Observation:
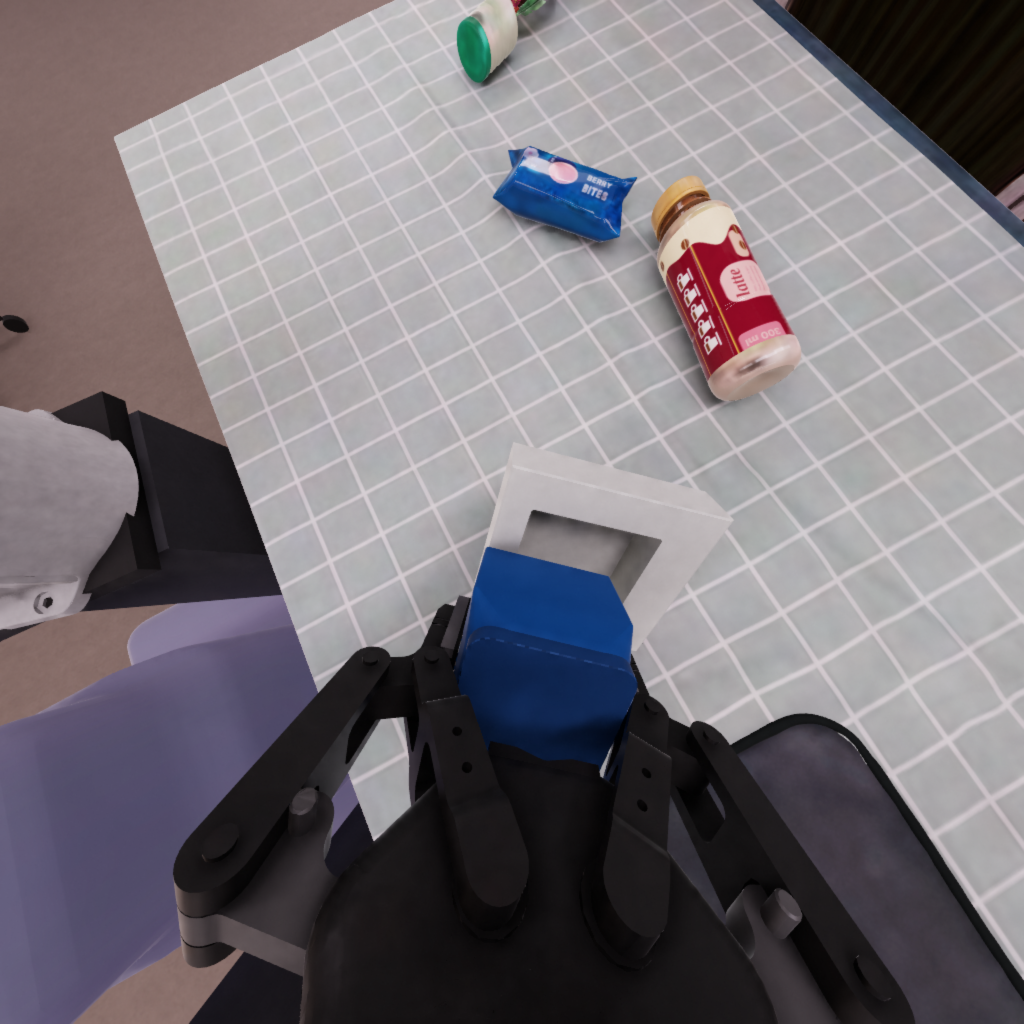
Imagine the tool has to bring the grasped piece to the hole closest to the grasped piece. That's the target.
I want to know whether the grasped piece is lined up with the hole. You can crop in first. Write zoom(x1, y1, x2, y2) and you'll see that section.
zoom(310, 380, 730, 800)
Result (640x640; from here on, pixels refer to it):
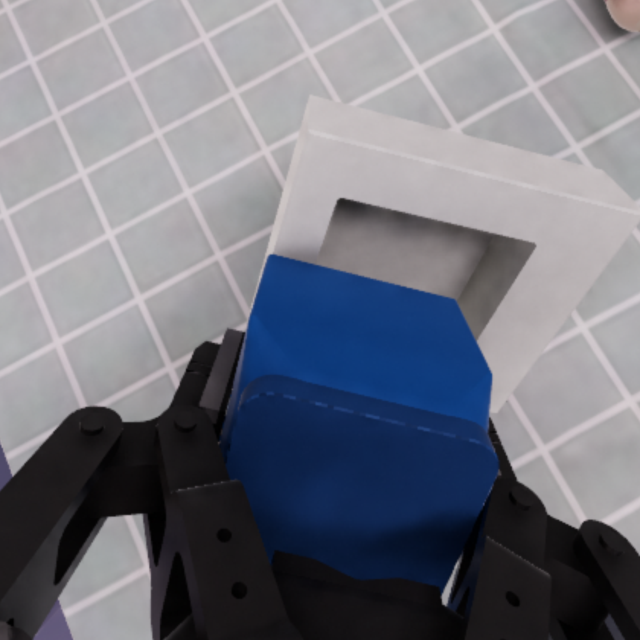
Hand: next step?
Tilt the grasped piece's tail end 15° away from the viewer, pivoting on its leading end. Move the grasped piece 24 mm to the right and 13 mm toward the viewer. Then push it straight in.
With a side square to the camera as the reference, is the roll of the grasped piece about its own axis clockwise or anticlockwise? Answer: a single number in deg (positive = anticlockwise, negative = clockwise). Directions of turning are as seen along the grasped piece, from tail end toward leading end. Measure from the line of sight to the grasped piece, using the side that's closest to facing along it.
-16
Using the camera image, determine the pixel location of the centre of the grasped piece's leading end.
(338, 357)
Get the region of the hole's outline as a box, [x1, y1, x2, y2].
[287, 196, 538, 376]
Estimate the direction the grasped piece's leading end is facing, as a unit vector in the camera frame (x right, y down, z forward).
[0.04, -0.30, 0.95]
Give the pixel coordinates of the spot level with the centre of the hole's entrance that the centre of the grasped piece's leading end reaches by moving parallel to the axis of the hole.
(337, 332)
